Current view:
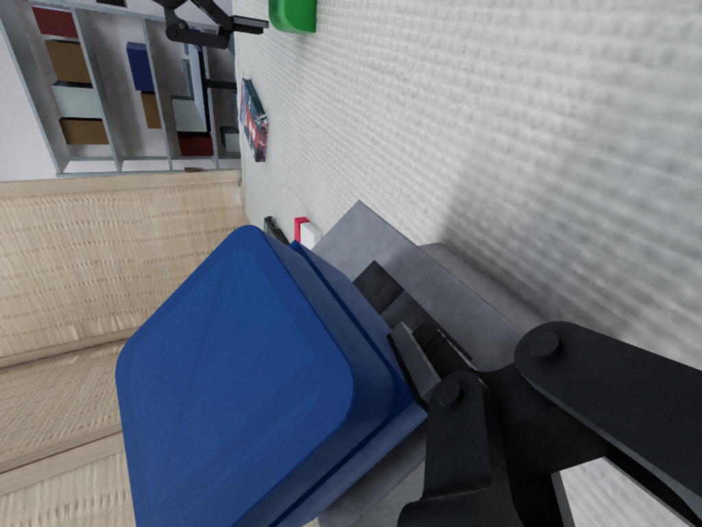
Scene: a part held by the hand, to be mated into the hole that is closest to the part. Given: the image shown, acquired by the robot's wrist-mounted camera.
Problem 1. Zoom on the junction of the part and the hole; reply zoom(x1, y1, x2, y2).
zoom(110, 127, 510, 527)
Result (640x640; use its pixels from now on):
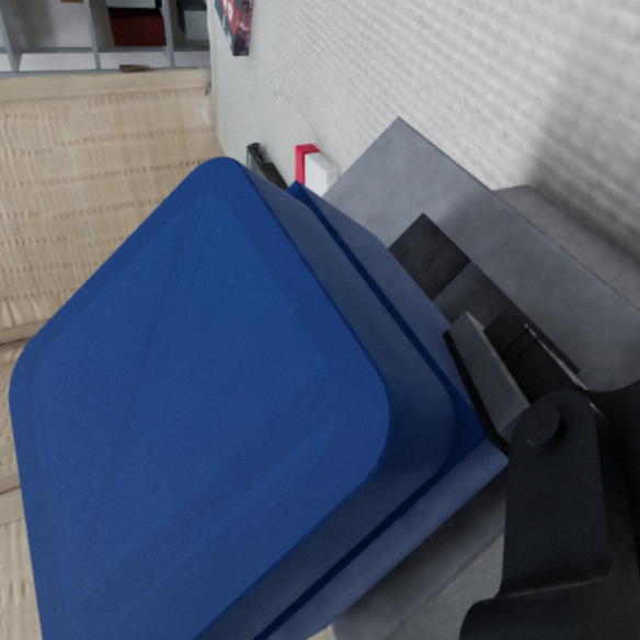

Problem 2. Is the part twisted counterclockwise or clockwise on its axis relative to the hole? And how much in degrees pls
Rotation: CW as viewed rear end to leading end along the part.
1 degree clockwise

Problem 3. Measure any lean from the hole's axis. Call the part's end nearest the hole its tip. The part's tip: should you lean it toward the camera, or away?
toward

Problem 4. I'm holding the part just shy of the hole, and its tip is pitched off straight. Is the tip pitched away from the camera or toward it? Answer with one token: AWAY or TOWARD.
AWAY

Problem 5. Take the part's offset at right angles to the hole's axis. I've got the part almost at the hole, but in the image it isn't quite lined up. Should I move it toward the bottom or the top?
top

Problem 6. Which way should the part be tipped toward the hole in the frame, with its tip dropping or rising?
dropping

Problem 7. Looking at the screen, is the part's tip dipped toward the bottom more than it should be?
No

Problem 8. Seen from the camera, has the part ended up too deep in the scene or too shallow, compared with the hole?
Too deep

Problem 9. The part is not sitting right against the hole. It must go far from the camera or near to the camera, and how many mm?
Near to the camera, by 2.9 mm.
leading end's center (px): (354, 408)
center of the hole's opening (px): (400, 363)
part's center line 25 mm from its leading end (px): (292, 403)
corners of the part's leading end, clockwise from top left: (220, 389), (376, 235), (541, 434), (325, 629)
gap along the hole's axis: 7.8 mm
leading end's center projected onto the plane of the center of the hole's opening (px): (372, 414)
